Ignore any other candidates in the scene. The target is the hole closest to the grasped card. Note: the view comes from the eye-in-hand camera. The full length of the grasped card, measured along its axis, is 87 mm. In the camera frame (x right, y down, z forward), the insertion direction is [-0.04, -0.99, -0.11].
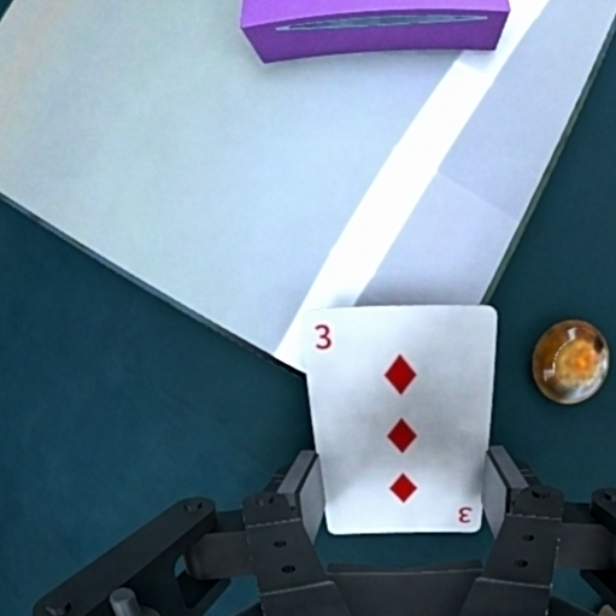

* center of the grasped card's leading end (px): (398, 306)
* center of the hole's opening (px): (381, 21)
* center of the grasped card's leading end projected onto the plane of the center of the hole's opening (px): (387, 23)

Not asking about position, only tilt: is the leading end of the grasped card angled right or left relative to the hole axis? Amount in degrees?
1° right

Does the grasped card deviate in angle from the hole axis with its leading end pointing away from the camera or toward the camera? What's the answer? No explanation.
toward

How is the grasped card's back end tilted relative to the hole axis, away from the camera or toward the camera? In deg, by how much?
14° away

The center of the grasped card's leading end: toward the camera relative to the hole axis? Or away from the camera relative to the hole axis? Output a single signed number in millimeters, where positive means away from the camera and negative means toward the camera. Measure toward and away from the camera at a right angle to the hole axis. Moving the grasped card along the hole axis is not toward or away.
+1.5
